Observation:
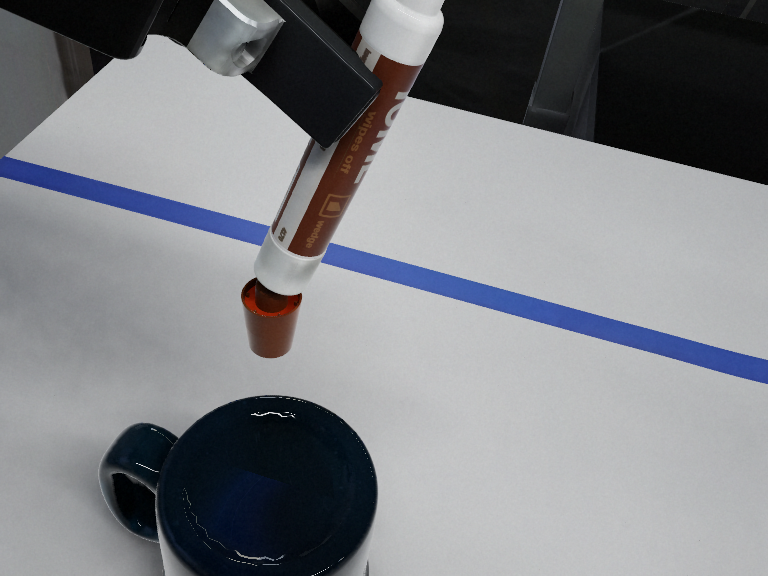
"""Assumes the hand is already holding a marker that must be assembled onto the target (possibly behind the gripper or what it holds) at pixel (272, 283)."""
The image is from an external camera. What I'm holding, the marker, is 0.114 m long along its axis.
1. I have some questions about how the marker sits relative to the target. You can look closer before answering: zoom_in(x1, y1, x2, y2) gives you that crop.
zoom_in(210, 180, 360, 330)
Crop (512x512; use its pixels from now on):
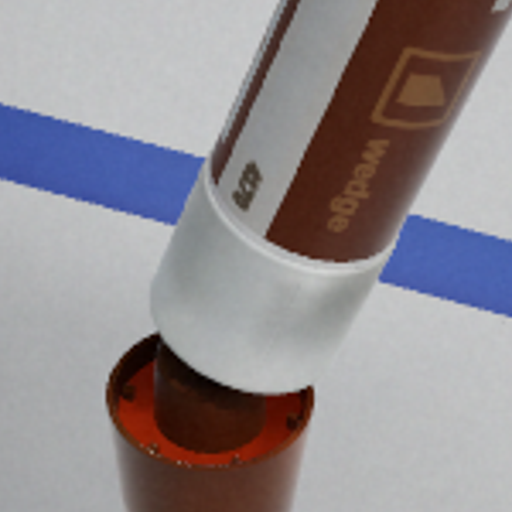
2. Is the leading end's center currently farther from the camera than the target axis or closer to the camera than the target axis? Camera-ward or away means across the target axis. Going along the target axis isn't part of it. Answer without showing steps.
Farther
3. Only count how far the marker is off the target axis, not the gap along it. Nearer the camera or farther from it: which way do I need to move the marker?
Nearer the camera.
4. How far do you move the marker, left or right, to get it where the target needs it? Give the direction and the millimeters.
3 mm left
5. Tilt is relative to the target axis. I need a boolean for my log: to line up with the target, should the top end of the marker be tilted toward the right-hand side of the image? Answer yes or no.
no
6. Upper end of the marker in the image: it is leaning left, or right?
right
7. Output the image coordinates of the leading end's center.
(243, 321)
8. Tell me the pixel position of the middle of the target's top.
(211, 352)
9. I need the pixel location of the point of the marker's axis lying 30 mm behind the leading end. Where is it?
(361, 77)
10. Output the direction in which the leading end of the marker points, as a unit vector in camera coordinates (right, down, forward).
[-0.41, 0.66, 0.63]
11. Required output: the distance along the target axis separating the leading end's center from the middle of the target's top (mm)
3 mm
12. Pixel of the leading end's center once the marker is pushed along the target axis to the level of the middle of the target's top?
(242, 346)
